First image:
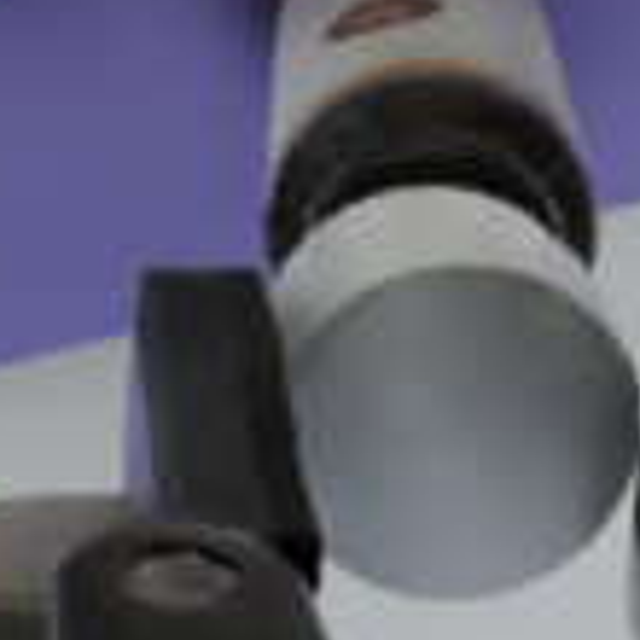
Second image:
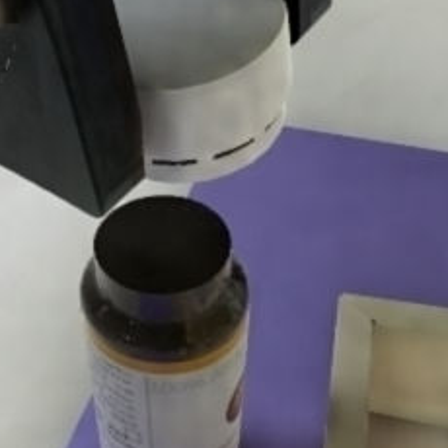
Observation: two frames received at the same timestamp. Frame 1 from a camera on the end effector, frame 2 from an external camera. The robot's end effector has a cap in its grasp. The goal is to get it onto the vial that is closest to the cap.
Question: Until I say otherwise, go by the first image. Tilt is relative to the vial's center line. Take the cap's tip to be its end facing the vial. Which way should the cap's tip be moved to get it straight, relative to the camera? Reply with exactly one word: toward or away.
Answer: away
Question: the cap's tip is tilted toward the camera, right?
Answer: yes
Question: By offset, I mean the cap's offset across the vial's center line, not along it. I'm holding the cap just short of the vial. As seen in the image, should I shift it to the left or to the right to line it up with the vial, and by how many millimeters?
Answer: To the right, 1 mm
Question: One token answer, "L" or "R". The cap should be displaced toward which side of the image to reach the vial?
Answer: R
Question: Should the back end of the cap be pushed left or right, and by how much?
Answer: Left, 6°
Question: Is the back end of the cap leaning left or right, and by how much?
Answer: Right, 6°
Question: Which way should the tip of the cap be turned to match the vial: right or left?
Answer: Right
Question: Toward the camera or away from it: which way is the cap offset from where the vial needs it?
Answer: Toward
